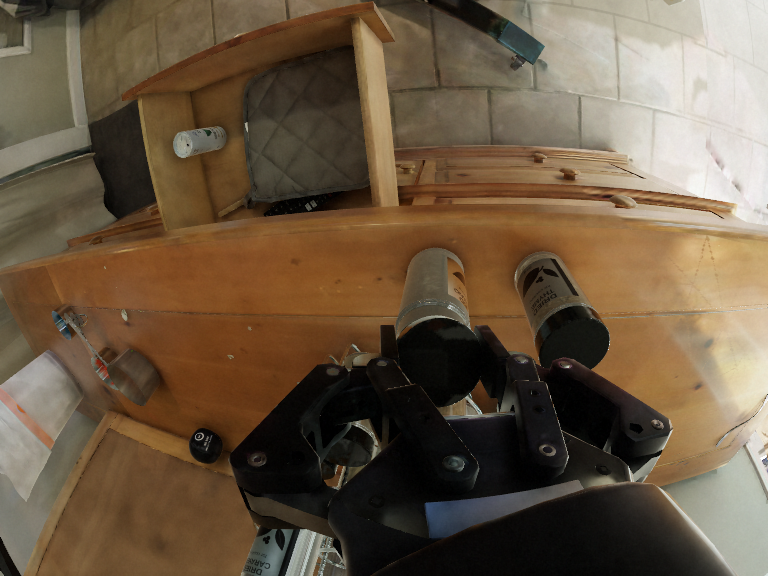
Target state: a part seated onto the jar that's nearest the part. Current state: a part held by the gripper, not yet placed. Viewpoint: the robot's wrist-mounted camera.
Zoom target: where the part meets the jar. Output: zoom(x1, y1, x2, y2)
zoom(330, 270, 500, 440)
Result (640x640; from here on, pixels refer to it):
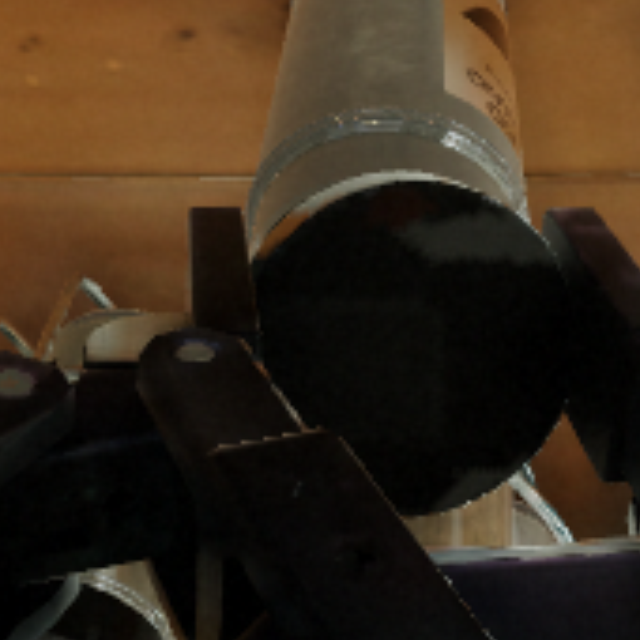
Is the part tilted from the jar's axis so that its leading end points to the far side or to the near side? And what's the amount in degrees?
far side, 30°
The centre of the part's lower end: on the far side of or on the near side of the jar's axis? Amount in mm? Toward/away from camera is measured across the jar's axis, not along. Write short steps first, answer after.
Leading end at (395, 334), jar at (382, 289)
Gap along the axis ≈ 12.4 mm
Pushed straight on, it lands at (398, 276)
Its miss has a component of 13.9 px to the near side
Scale that way ≈ 5.38 px/mm
Offset = 13.9 / 5.38 = 2.6 mm
Answer: near side, 2.6 mm
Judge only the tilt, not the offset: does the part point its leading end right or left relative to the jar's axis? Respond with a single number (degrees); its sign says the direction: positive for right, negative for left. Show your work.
Leading end at (395, 334)
10 mm back along its center line: (409, 350)
If it were straight, that would be at (392, 386)
The difference has a component of 14.8 px right
At about 7.84 px/mm, that's 14.8 / 7.84 = 1.9 mm
Its rear end leans asin(1.9 / 10) = 11° that way, so its leading end points left
Answer: -11
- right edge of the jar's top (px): (521, 295)
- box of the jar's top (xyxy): [244, 174, 521, 388]
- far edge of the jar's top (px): (376, 388)
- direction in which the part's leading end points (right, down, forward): [-0.03, 0.00, 1.00]
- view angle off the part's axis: 16°
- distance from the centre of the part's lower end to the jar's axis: 3.4 mm
